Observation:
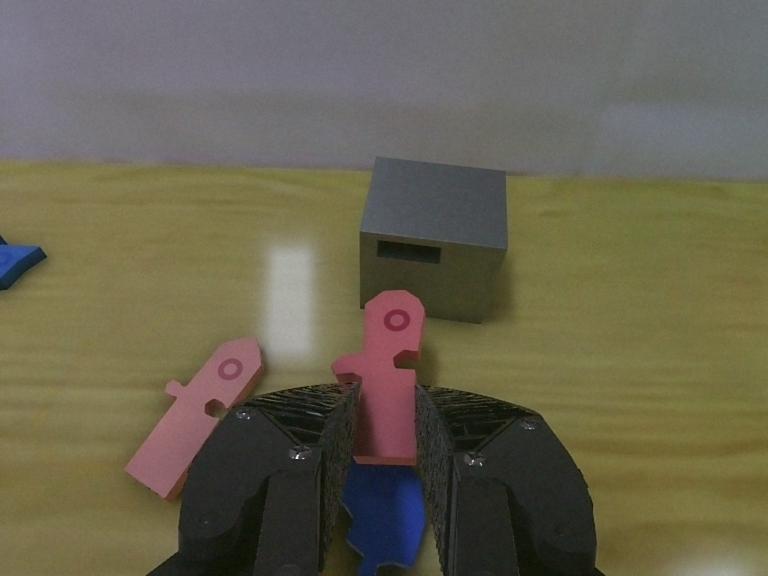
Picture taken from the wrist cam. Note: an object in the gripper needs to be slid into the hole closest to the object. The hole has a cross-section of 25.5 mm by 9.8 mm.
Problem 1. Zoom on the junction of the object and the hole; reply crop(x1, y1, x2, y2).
crop(200, 90, 580, 470)
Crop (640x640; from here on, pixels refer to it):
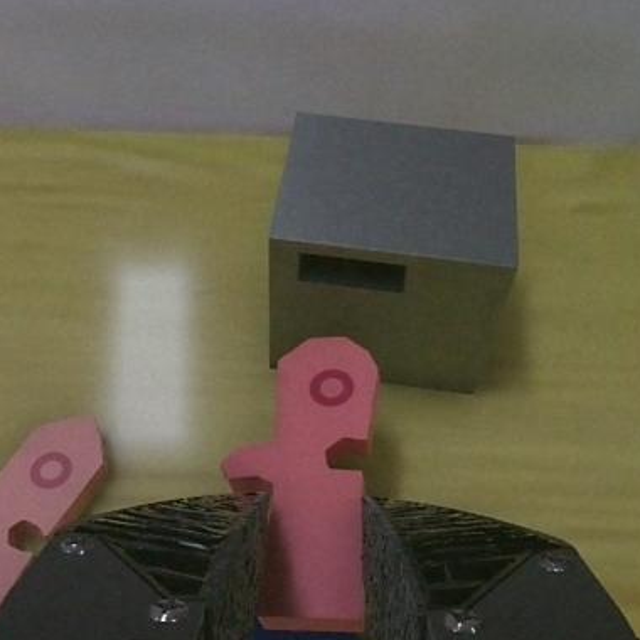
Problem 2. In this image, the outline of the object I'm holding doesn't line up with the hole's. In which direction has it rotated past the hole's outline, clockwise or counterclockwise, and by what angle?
Counterclockwise, 9°.
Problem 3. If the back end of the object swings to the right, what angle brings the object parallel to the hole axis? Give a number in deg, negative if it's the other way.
-3
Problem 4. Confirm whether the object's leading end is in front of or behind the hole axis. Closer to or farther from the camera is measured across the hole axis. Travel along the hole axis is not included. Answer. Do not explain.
Behind
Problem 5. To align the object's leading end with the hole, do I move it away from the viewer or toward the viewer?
Toward
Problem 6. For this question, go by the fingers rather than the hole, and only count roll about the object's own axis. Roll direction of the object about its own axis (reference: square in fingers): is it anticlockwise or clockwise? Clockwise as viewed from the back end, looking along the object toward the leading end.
Anticlockwise
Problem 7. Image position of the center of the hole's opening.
(351, 273)
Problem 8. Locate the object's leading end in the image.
(330, 345)
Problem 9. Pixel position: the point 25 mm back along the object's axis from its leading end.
(323, 437)
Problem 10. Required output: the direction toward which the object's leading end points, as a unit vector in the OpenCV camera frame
[0.07, -0.79, 0.60]
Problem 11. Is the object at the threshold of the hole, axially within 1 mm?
No
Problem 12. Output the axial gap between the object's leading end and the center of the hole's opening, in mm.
13.4
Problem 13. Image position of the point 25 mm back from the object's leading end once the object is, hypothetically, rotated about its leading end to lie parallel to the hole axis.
(316, 436)
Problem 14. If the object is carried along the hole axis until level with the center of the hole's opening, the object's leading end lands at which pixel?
(336, 302)
